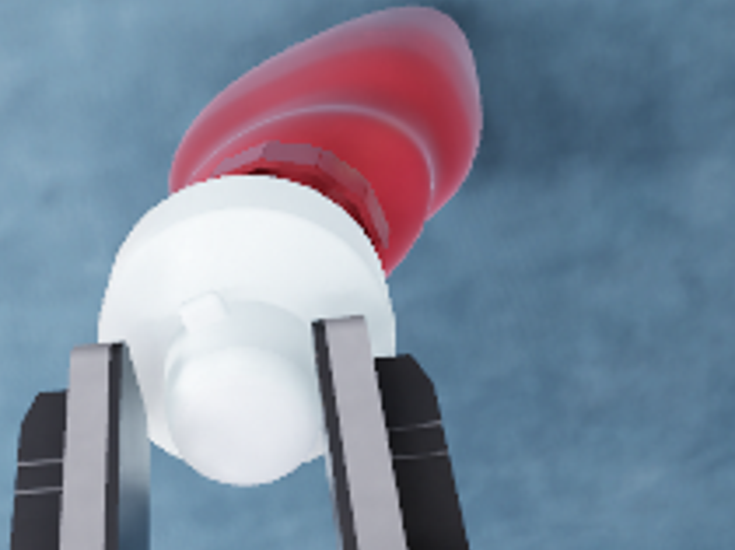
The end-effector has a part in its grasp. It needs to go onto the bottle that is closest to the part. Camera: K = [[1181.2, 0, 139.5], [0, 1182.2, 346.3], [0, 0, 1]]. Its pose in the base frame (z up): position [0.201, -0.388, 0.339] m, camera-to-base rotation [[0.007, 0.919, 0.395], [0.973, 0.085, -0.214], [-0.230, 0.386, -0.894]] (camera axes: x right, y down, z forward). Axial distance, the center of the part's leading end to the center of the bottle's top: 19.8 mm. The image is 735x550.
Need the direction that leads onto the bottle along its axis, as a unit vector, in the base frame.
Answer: [0.00, 0.00, -1.00]
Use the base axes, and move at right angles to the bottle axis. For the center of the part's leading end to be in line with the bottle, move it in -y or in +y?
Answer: +y
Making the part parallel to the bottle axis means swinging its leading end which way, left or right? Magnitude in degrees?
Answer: Right, 9°
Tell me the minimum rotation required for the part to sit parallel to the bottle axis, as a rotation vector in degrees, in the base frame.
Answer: [8, -4, 0]
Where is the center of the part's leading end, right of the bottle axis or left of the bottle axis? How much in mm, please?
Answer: Left, 1.9 mm
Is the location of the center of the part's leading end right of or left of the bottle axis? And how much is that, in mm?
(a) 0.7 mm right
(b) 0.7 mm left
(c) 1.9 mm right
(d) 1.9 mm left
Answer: d
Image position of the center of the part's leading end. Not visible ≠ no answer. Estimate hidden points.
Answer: [245, 305]
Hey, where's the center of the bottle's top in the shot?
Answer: [275, 266]
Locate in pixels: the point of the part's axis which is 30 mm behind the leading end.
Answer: [243, 405]
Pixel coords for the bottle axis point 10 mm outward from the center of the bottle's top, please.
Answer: [267, 286]
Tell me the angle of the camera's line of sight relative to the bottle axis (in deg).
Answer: 20°
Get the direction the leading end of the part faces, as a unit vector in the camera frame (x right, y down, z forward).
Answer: [0.09, -0.46, 0.88]
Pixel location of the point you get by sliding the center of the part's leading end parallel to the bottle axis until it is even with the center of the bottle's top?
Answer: [263, 263]
